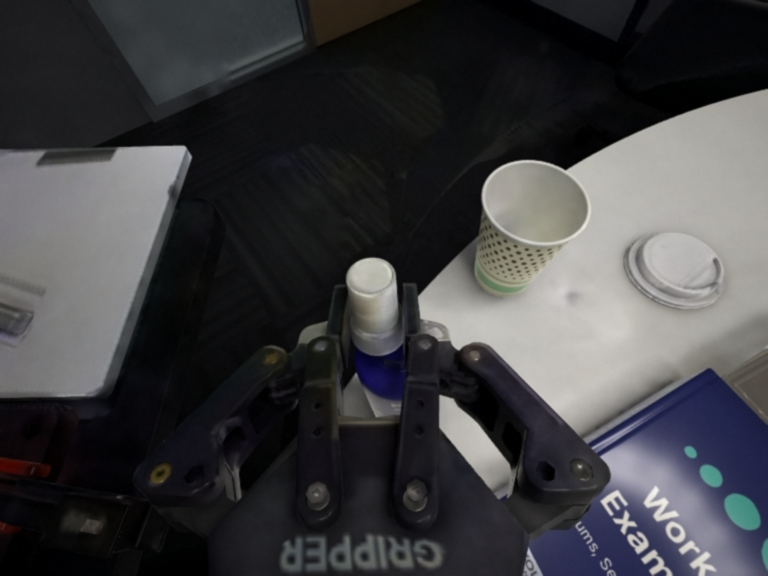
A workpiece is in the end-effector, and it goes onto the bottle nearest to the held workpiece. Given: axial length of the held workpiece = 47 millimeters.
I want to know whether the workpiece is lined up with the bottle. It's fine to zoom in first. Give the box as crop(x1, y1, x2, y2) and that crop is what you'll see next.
crop(320, 240, 450, 370)
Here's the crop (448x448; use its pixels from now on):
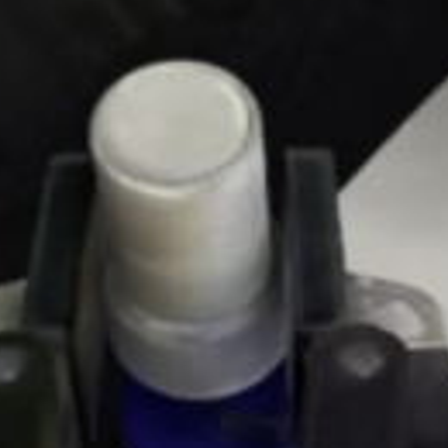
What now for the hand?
Tilt the workpiece's back end 8.1° nearer to the camera, pivoting on its lower end. Shift the workpiece 8.4 mm to the right and 4.6 mm nearer to the camera. Then guide it straight on.
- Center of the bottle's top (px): [261, 356]
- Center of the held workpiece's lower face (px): [201, 315]
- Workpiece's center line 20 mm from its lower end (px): [192, 242]
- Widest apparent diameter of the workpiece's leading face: 189 px
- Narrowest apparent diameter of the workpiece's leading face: 162 px
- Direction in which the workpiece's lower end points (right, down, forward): [0.06, 0.60, 0.80]
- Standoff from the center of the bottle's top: 8.8 mm
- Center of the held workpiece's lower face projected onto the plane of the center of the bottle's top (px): [205, 336]
